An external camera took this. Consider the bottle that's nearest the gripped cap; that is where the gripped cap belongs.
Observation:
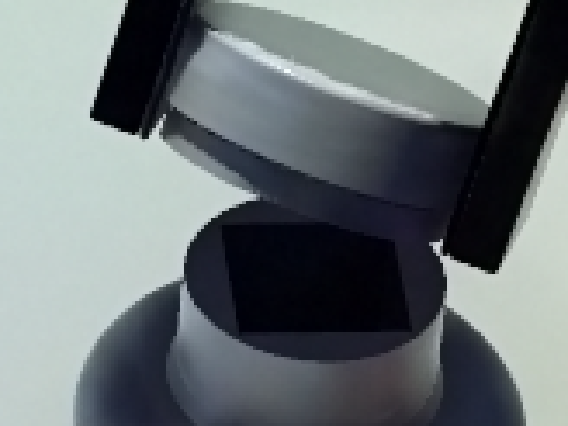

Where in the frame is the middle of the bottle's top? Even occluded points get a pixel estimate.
(315, 276)

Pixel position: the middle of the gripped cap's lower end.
(301, 183)

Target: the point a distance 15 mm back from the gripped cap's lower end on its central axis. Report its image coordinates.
(346, 67)

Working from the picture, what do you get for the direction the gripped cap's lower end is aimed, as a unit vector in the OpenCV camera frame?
[-0.35, 0.91, 0.22]

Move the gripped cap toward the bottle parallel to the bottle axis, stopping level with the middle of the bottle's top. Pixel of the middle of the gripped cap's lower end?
(292, 278)

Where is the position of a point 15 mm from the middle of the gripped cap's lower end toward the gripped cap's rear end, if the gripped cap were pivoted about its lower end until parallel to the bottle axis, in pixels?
(311, 85)

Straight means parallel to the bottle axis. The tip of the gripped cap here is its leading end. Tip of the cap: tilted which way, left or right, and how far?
15° to the left

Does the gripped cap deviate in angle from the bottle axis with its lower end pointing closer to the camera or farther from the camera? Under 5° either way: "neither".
Closer

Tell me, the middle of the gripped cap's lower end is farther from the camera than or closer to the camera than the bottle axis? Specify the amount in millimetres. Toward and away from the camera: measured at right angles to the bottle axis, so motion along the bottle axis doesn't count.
Closer, 0.9 mm
